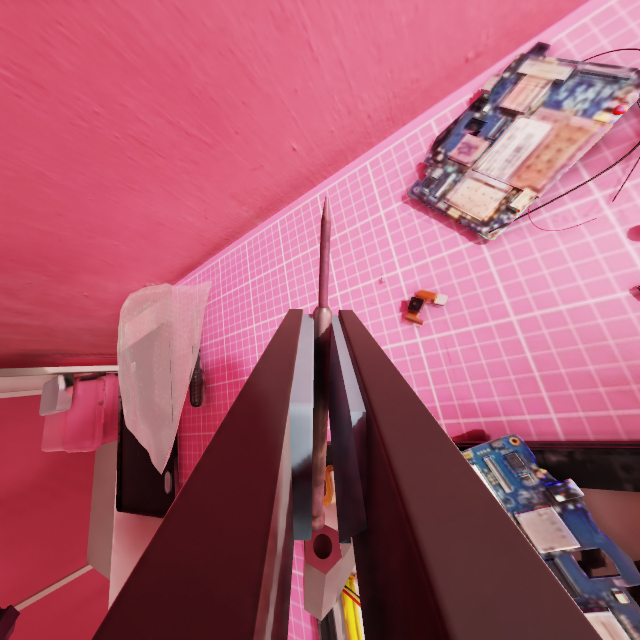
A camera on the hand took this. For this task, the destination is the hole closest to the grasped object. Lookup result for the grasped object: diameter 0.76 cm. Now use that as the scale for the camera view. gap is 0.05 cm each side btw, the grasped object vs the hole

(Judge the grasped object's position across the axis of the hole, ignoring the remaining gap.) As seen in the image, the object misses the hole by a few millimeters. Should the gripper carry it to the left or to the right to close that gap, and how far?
To the right, 3.9 mm
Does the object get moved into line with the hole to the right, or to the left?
right
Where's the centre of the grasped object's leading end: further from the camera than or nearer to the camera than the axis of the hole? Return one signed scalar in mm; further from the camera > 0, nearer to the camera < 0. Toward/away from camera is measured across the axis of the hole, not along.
-5.3
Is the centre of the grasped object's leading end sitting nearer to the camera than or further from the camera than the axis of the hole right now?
nearer
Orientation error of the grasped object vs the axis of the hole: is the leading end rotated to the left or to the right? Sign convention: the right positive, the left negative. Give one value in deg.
1
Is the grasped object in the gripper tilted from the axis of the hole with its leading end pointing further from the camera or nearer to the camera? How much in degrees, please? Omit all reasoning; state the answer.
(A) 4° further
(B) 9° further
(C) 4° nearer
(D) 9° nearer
C
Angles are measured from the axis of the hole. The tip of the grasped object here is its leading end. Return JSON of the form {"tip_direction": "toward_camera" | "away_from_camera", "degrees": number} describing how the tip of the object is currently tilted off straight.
{"tip_direction": "toward_camera", "degrees": 4}
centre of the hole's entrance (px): (322, 546)
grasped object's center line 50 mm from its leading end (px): (319, 410)
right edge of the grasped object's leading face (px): (325, 521)
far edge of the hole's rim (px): (323, 533)
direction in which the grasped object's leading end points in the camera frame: [-0.03, 0.95, 0.30]
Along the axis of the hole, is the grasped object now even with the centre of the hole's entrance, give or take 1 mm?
no
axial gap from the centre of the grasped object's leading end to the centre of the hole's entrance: 28.9 mm
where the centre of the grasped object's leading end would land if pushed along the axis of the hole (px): (312, 560)
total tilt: 4°
